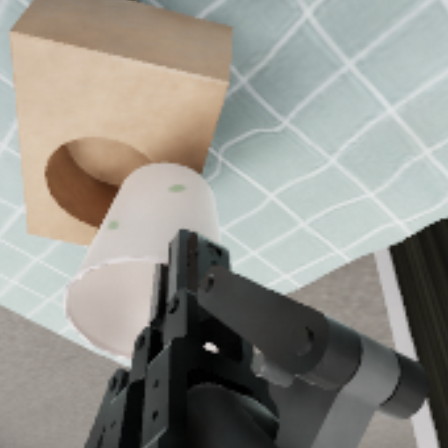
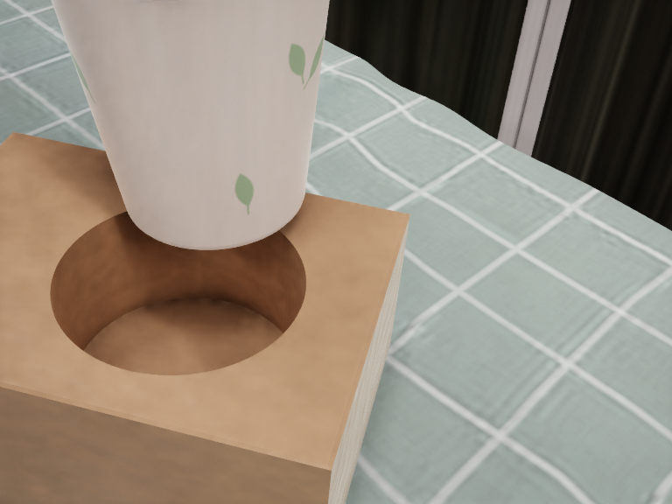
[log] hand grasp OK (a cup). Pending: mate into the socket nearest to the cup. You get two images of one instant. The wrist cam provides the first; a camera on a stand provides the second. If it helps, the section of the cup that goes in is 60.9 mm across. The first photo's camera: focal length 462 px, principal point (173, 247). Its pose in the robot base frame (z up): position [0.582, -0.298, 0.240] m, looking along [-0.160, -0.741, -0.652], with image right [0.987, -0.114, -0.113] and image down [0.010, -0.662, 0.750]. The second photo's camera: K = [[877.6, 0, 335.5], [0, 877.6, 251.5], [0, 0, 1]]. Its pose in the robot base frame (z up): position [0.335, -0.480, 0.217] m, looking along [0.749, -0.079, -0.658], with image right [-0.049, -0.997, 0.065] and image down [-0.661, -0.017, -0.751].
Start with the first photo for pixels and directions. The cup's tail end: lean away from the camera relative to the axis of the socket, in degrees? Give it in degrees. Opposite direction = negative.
-4
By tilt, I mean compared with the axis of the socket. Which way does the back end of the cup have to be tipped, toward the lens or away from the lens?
Away from the lens
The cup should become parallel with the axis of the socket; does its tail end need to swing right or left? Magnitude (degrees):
0°
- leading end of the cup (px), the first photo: (167, 200)
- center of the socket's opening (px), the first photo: (105, 188)
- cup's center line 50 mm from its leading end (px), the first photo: (156, 269)
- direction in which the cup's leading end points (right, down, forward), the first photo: [0.09, -0.71, 0.70]
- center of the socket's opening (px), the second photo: (180, 279)
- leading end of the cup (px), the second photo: (216, 197)
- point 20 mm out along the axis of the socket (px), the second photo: (176, 220)
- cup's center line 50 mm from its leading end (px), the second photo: (199, 38)
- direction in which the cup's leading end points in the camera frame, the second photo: [0.00, 0.77, 0.64]
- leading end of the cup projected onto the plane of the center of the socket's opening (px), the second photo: (216, 202)
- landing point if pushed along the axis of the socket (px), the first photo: (167, 198)
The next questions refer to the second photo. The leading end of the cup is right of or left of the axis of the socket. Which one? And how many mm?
right, 10.9 mm
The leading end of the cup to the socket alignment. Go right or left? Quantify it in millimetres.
left, 10.9 mm
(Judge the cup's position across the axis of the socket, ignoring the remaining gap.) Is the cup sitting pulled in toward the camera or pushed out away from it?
Pushed out away from the camera, 31.9 mm.
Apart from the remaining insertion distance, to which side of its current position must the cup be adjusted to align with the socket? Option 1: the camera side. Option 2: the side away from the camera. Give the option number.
1
